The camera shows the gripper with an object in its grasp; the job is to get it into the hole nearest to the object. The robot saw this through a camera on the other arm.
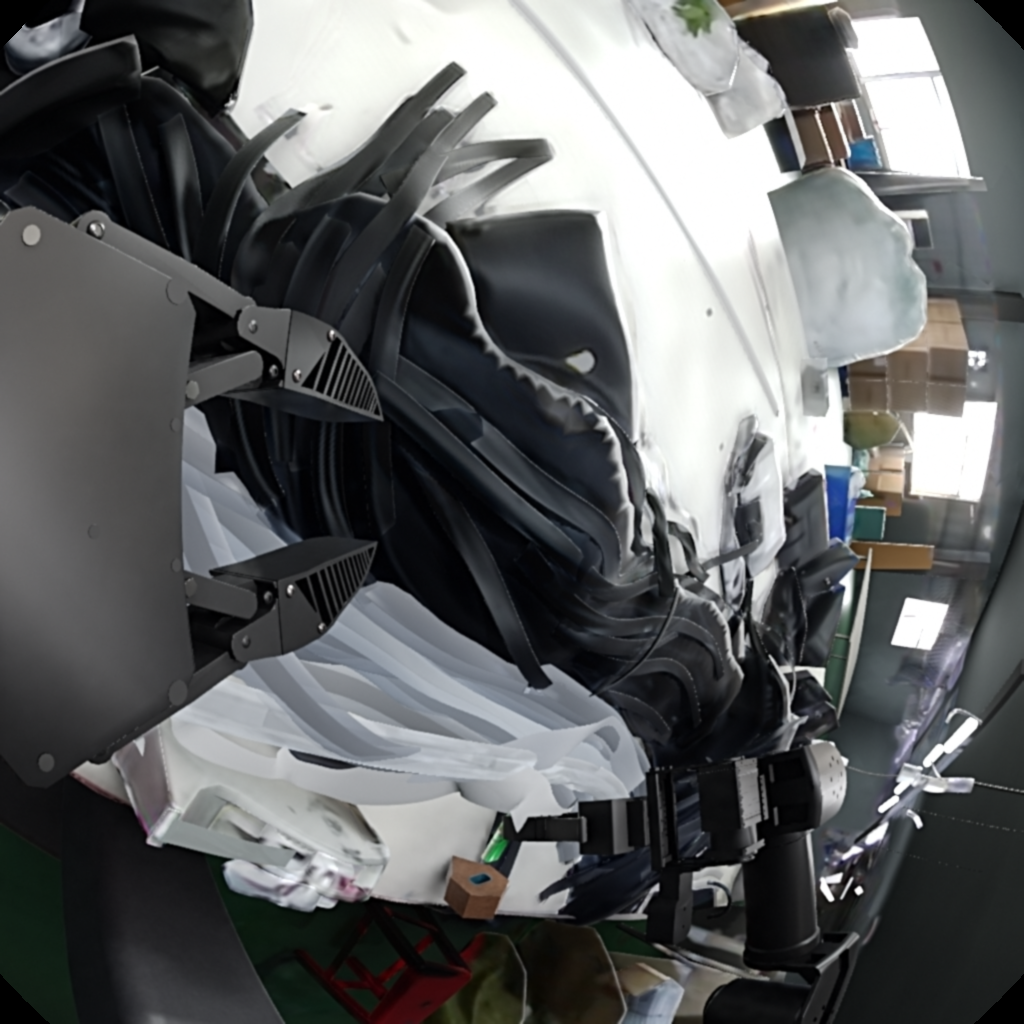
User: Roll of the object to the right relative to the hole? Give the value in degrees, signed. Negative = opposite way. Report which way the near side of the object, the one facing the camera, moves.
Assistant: 6
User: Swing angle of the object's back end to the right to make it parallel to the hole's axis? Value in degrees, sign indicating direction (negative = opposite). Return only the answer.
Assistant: -11
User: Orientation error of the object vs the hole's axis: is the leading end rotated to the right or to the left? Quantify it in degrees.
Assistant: Left, 11°
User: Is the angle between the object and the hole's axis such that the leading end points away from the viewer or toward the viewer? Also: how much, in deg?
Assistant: Toward, 6°
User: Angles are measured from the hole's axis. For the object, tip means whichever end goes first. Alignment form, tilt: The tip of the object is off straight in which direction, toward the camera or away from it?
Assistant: The tip is off straight by 6° toward the camera.
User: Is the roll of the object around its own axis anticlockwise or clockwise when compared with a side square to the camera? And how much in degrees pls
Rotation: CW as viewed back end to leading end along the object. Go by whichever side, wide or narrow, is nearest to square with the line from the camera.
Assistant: Clockwise, 24°
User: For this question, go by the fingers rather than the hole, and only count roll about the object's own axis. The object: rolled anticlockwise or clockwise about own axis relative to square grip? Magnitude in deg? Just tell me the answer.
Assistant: Anticlockwise, 7°
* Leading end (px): (488, 859)
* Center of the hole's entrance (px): (480, 878)
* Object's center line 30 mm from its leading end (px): (500, 840)
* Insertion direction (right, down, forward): [-0.26, 0.96, -0.10]
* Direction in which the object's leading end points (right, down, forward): [-0.44, 0.88, -0.17]
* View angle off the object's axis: 61°
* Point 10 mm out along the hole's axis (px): (482, 873)
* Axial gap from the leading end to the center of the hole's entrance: 30.7 mm
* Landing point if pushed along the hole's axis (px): (482, 878)
